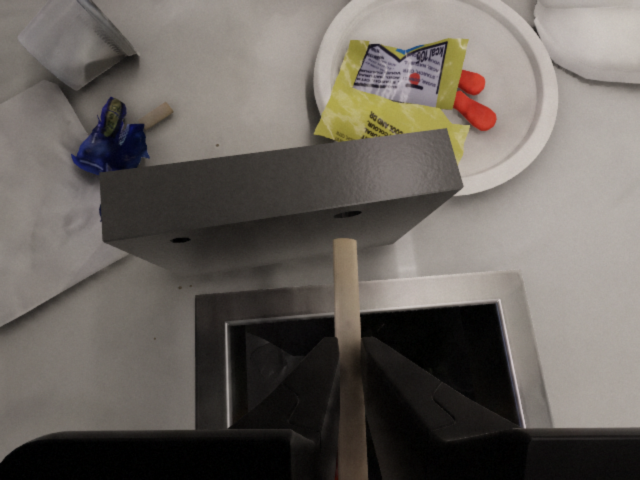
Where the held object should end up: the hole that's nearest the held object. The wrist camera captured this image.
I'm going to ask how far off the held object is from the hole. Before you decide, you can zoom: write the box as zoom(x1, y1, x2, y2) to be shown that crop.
zoom(270, 190, 420, 340)
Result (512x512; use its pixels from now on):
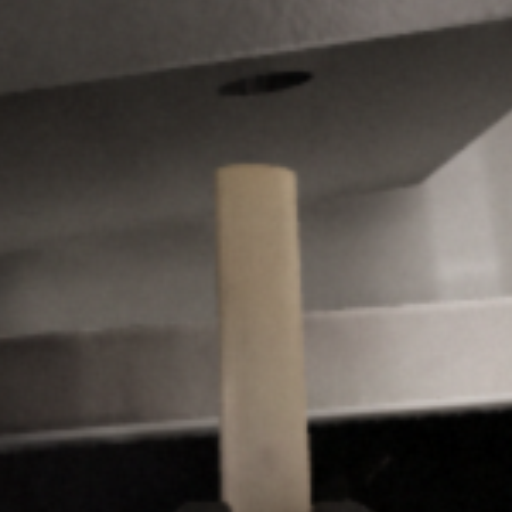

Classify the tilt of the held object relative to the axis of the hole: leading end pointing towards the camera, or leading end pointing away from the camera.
Away

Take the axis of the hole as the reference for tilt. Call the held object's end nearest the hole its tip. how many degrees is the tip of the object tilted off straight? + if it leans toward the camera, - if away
-10°

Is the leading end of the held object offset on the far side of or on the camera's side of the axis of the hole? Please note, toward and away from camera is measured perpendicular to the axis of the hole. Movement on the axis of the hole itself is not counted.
Camera's side

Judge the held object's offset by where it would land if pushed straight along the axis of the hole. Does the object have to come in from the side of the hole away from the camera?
No
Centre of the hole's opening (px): (264, 83)
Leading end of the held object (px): (254, 173)
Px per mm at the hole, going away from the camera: 2.6
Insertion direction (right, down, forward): [-0.18, -0.96, 0.22]
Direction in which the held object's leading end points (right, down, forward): [-0.01, -0.93, 0.36]
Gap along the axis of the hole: 10.1 mm
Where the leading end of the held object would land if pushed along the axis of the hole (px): (235, 79)
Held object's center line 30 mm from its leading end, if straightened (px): (315, 472)
